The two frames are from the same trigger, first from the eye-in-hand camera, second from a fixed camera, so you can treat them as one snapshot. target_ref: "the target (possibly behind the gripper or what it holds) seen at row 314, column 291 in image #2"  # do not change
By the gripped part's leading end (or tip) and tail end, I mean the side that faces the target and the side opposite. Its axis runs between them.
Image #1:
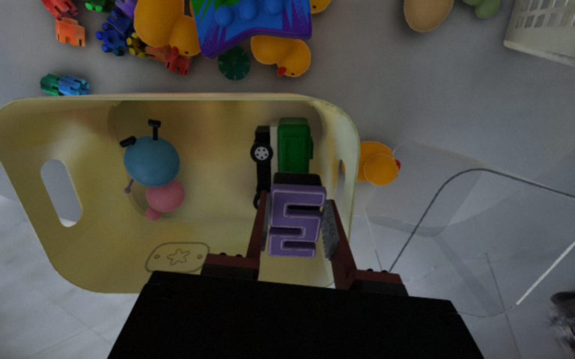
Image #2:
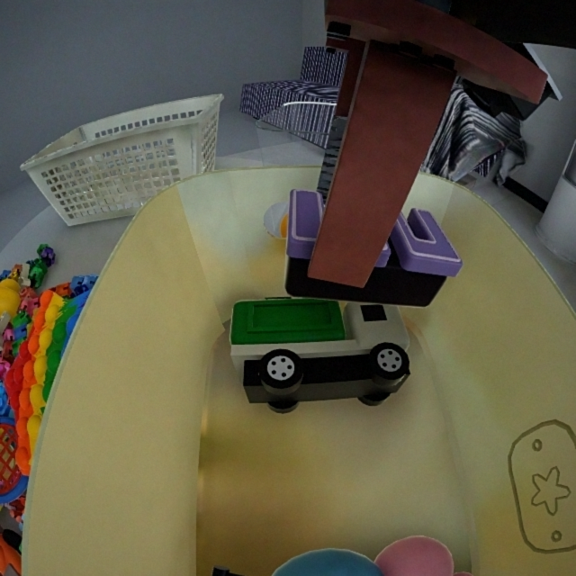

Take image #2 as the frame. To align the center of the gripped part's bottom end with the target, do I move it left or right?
Left
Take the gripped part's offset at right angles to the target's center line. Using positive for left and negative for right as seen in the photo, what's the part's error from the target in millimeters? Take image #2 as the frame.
-28.5 mm
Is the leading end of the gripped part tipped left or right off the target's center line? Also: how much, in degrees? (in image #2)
6.1 degrees left
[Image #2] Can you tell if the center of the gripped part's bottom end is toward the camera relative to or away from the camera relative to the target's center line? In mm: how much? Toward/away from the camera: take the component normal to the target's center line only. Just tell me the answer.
6.2 mm away
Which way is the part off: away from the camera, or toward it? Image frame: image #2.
away
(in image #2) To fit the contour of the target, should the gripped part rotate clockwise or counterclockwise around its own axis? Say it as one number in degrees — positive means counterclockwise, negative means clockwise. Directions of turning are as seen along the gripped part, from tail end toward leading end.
3.9
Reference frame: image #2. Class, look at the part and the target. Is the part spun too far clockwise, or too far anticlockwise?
clockwise
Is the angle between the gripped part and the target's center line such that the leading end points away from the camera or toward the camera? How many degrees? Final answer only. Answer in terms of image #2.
2.4 degrees toward
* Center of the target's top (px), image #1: (293, 161)
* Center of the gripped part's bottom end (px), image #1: (293, 203)
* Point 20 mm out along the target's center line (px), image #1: (293, 169)
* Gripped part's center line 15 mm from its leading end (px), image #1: (294, 214)
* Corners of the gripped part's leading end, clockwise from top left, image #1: (274, 170), (319, 173), (310, 231), (271, 230)
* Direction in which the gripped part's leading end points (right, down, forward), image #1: [-0.02, -0.52, 0.85]
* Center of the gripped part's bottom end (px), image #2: (356, 275)
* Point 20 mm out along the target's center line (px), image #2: (291, 287)
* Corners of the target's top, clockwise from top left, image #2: (248, 300), (332, 297), (338, 328), (246, 331)
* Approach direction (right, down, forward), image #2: [0.01, 0.69, 0.73]
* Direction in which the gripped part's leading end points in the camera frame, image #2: [-0.10, 0.70, 0.71]
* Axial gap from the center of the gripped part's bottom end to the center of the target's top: 26.3 mm
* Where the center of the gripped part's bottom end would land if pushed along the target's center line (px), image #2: (347, 311)
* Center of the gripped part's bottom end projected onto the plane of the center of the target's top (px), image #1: (293, 189)
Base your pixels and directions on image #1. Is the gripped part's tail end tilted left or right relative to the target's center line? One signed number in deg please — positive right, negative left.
0.7
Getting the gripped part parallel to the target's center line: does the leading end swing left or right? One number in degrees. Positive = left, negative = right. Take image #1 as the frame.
-0.7
